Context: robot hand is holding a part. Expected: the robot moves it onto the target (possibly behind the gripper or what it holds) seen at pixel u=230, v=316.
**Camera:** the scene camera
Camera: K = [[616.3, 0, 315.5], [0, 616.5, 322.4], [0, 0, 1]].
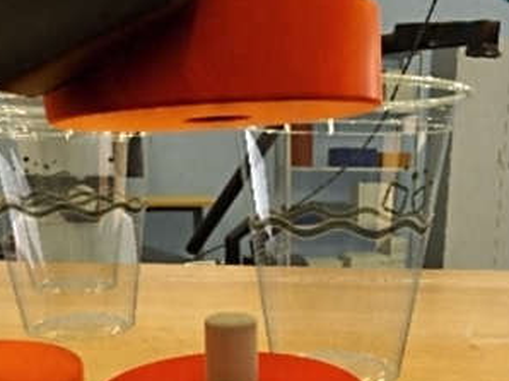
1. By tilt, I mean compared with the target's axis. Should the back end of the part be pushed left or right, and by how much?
Right, 5°
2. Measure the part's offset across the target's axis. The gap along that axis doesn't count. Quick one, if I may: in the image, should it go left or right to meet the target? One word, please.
right
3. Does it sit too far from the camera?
No.
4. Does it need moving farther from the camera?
Yes.
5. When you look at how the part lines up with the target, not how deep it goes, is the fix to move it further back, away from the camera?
Yes
